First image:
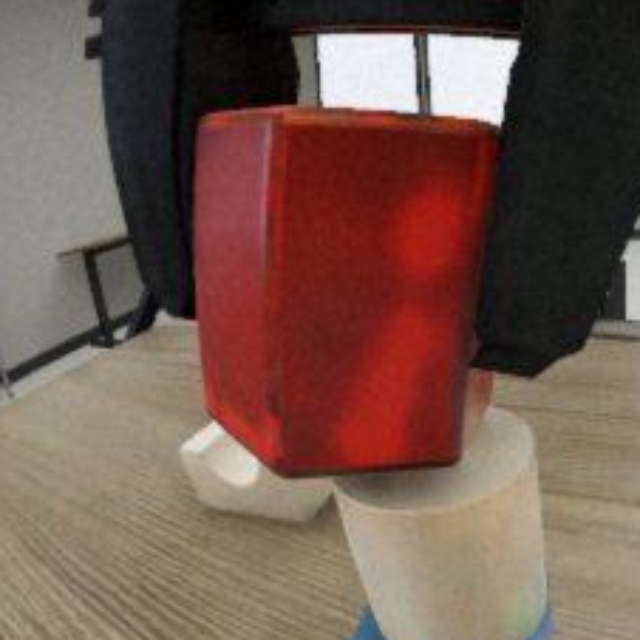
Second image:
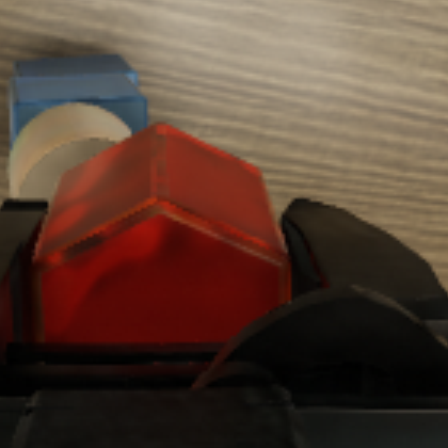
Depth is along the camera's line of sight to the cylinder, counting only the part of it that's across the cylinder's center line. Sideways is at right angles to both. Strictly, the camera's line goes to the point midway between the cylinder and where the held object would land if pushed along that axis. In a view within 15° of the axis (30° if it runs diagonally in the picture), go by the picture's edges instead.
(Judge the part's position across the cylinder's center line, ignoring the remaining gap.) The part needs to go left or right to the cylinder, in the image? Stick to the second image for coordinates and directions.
Left
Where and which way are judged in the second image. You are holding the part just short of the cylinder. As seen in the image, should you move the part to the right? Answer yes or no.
No
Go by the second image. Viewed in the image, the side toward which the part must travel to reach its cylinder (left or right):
Left
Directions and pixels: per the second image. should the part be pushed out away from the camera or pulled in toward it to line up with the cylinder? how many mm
pulled in toward the camera, 6.4 mm
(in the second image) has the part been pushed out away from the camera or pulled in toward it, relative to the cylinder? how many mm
pushed out away from the camera, 6.4 mm
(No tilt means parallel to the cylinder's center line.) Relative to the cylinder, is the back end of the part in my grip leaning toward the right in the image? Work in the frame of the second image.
No
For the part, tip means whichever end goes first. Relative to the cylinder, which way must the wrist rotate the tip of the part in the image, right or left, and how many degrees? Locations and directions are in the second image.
Left, 11 degrees
